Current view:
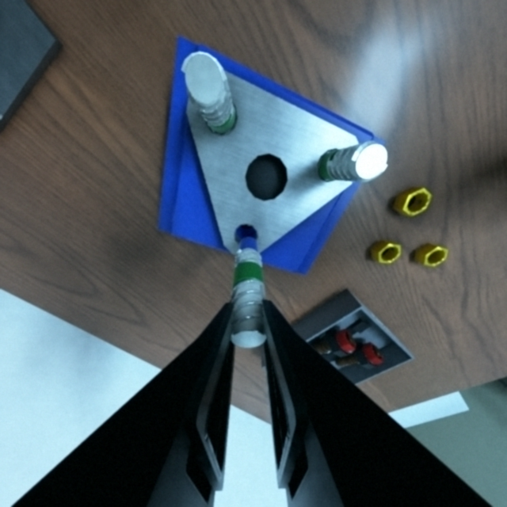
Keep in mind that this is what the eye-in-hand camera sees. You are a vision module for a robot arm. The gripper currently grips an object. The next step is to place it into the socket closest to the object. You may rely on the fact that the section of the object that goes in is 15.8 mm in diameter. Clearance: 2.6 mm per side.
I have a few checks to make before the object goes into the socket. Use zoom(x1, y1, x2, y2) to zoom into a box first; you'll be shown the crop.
zoom(180, 190, 280, 290)
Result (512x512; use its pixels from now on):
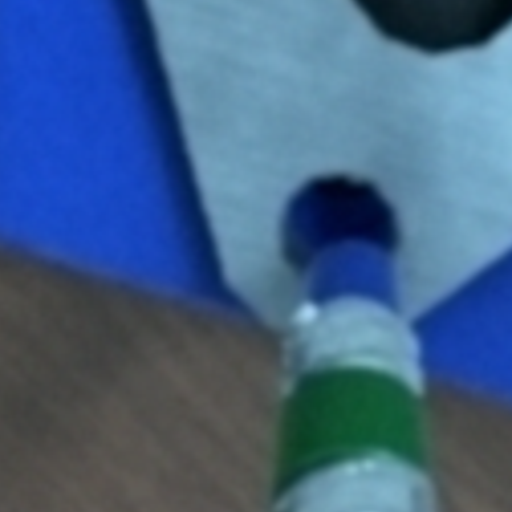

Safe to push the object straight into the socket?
Not yet. Tilt the object's back end 9° to the near side, pivoting on its leading end. Move the object 0.27 cm left and 0.32 cm to the near side. Then push it straight in.

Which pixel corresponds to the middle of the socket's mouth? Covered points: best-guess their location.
x=339, y=233

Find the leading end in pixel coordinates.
x=352, y=271

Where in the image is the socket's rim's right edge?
x=399, y=236

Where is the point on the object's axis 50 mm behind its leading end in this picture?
x=352, y=480

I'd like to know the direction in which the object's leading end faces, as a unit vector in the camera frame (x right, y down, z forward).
[-0.02, -0.58, 0.81]

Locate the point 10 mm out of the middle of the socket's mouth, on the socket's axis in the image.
x=337, y=253

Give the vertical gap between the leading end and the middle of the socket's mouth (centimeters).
1.00 cm

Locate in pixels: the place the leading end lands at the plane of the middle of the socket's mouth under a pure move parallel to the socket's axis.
x=353, y=250

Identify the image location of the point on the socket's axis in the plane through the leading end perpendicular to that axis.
x=337, y=253
